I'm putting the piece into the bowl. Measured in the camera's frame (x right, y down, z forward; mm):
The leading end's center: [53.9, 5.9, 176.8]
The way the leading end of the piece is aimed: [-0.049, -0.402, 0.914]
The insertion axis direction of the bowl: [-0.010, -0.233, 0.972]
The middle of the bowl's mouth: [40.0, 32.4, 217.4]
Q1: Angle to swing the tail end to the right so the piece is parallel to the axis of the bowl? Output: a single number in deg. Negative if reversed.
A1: -2

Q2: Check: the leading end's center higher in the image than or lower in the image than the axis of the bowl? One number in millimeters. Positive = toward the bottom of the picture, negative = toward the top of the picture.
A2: -35.2

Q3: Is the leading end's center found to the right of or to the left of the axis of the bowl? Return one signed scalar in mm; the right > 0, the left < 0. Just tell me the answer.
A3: 13.5

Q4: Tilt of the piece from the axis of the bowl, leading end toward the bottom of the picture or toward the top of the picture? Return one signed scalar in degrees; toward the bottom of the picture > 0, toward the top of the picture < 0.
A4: -10
